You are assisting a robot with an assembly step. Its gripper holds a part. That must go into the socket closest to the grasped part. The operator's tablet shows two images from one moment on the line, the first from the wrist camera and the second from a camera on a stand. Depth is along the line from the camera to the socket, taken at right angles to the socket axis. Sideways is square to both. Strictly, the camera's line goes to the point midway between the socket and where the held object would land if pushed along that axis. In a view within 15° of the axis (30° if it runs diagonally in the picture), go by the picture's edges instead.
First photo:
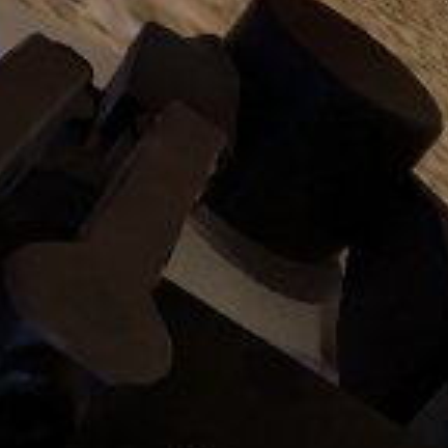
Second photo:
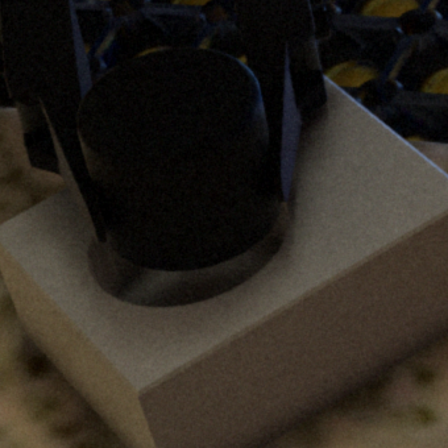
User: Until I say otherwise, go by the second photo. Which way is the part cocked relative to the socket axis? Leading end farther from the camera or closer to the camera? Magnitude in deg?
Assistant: 1° farther
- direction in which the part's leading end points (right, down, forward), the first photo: [-0.56, 0.74, 0.37]
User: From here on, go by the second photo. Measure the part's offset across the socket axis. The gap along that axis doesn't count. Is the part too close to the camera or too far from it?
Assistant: Too far
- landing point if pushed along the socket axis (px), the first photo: (235, 205)
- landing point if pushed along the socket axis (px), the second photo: (198, 227)
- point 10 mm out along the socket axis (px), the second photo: (173, 191)
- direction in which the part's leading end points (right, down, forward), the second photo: [0.17, 0.74, 0.65]
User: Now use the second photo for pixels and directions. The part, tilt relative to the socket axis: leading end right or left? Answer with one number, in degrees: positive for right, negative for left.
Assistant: -4
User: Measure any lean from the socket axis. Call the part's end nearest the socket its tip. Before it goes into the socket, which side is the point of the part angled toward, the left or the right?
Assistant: It's angled toward the left.
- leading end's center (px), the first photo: (252, 186)
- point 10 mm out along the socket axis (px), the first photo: (291, 159)
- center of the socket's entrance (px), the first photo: (247, 209)
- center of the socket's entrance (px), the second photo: (187, 235)
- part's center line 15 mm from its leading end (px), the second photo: (176, 142)
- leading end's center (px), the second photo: (193, 210)
